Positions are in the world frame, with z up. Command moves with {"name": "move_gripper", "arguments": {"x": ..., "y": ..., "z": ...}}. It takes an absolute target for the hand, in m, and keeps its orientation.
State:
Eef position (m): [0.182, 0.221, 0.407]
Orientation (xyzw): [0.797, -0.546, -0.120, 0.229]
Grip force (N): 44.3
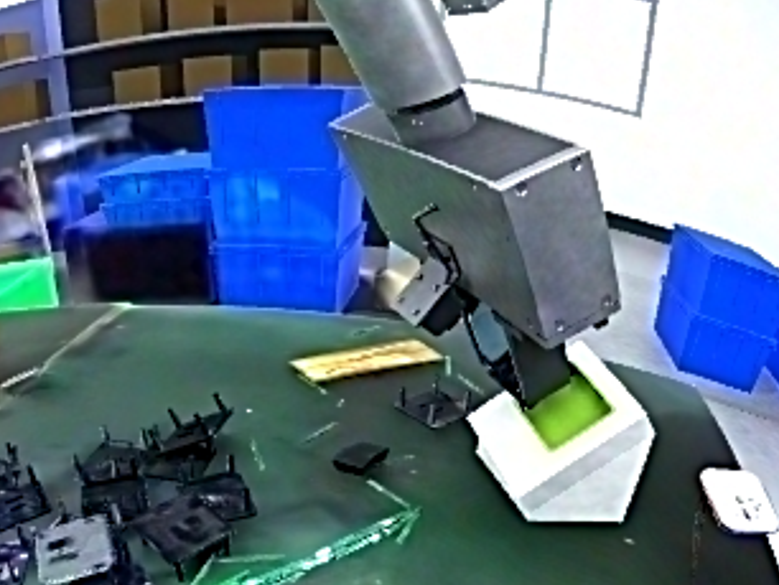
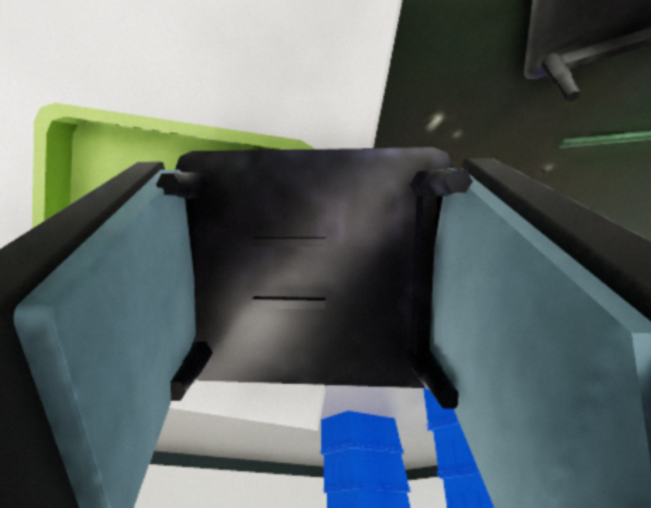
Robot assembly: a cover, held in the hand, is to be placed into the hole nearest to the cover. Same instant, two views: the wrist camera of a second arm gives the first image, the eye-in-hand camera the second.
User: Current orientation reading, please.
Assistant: [0.797, -0.546, -0.120, 0.229]
